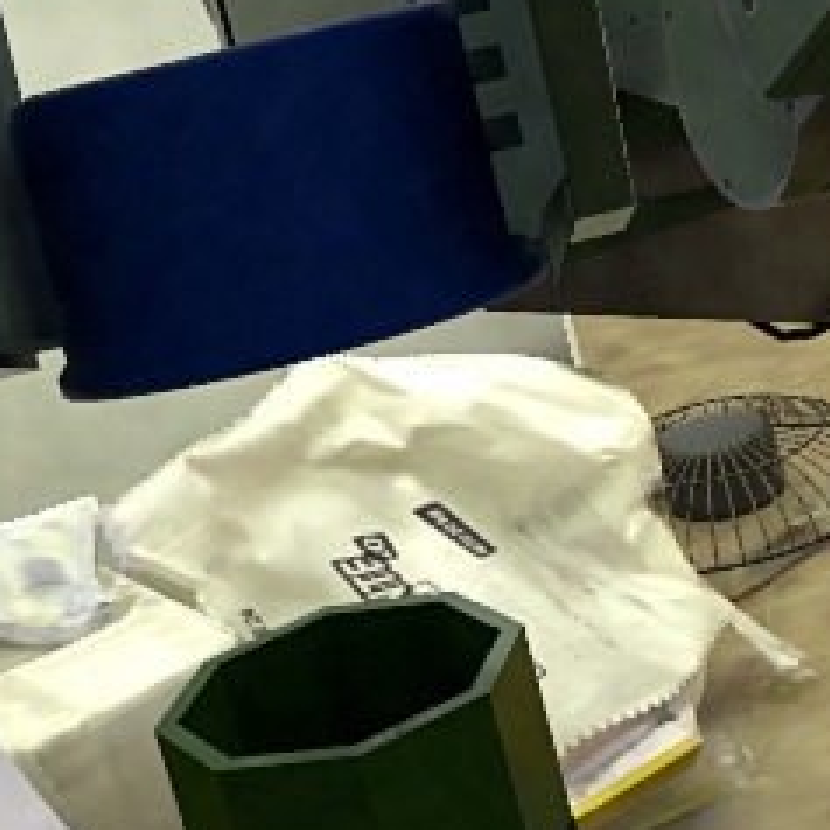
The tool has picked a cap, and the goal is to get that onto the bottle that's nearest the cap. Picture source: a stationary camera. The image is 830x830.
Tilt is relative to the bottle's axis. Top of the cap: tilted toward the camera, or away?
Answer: Away
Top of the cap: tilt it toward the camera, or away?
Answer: Toward
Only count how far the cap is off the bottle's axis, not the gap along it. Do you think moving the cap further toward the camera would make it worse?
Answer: Yes
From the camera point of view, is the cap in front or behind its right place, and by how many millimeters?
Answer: In front, 2.0 mm
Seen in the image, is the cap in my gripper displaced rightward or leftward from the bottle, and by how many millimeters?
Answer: Rightward, 3.9 mm
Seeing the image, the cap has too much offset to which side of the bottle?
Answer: The right
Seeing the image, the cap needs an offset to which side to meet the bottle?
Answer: The left
